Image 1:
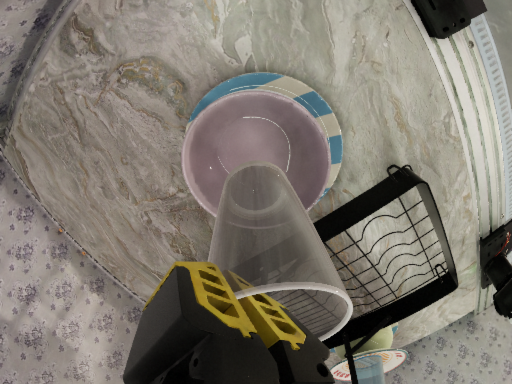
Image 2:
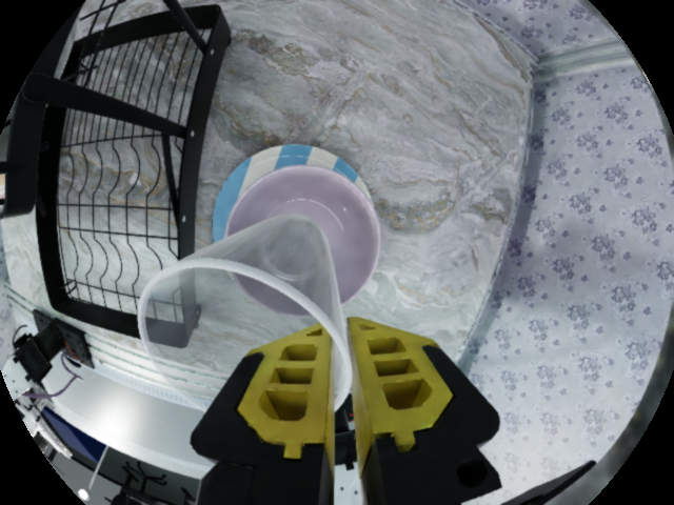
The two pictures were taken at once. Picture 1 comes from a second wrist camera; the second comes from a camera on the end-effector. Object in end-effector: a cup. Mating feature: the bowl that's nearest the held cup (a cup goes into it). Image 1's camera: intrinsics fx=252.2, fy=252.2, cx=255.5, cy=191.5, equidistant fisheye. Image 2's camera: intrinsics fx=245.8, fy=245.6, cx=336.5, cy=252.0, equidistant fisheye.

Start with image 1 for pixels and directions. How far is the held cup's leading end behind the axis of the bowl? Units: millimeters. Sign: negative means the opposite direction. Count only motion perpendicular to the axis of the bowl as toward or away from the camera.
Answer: 9.9
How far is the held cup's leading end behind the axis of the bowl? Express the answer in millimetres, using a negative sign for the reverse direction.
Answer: 9.9
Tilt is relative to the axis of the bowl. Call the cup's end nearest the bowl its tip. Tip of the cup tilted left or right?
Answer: Left
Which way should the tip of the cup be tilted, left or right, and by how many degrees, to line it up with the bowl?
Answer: Right, 9 degrees
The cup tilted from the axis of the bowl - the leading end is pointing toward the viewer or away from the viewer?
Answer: toward
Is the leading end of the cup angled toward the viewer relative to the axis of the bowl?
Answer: yes
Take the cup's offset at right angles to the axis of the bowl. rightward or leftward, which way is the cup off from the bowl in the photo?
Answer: rightward
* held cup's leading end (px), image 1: [256, 189]
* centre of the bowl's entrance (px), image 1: [254, 168]
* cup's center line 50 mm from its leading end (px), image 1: [261, 224]
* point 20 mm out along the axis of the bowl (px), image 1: [252, 177]
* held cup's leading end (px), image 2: [293, 248]
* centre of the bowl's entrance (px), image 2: [303, 247]
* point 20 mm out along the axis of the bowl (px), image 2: [304, 253]
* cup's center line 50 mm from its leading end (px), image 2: [280, 271]
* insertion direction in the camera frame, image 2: [-0.16, -0.28, 0.95]
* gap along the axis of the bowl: 22.2 mm
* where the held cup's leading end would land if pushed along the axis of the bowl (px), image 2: [293, 241]
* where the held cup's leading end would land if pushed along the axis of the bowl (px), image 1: [257, 178]
